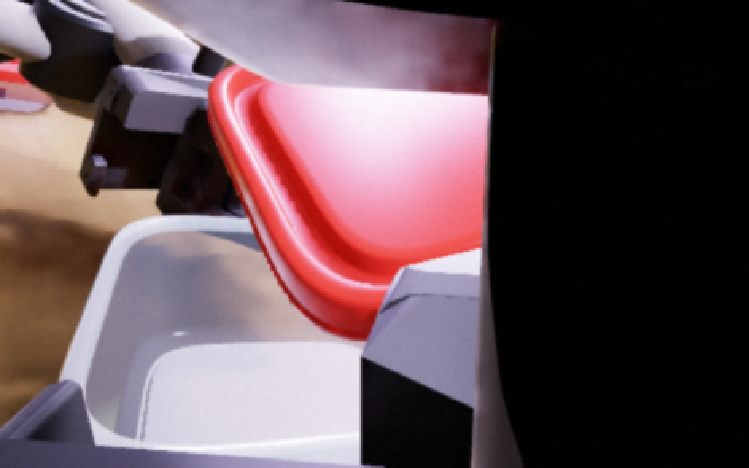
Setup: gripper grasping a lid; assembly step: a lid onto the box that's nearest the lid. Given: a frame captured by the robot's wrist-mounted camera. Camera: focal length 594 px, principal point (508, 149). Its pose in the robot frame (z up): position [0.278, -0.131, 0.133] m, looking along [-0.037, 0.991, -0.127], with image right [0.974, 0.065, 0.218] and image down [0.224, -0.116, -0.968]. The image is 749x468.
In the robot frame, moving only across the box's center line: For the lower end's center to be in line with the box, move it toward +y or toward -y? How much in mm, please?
-y, 21.8 mm
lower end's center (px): (420, 141)
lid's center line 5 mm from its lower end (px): (420, 129)
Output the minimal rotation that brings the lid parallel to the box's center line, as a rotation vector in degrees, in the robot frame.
[-24, 6, 0]
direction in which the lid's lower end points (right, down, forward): [-0.06, 0.85, 0.52]
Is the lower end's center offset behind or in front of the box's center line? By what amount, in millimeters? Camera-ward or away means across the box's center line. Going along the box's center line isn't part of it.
behind, 15.8 mm
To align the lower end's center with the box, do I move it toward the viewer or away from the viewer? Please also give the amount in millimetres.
toward, 15.8 mm
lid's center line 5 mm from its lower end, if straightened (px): (423, 127)
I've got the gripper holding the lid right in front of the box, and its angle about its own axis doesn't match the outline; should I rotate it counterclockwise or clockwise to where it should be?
Rotate it 9.1° clockwise.
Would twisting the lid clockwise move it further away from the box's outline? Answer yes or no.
No
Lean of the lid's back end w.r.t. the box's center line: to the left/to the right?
left
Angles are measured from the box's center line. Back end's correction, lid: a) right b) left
a
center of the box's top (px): (309, 294)
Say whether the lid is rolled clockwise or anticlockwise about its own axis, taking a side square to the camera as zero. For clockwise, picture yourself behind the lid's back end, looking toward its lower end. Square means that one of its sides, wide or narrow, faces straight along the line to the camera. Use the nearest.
anticlockwise
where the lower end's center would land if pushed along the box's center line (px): (390, 286)
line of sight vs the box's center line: 66.3 degrees
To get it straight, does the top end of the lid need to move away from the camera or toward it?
Away
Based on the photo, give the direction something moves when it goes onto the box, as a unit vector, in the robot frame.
[0.00, 0.00, -1.00]
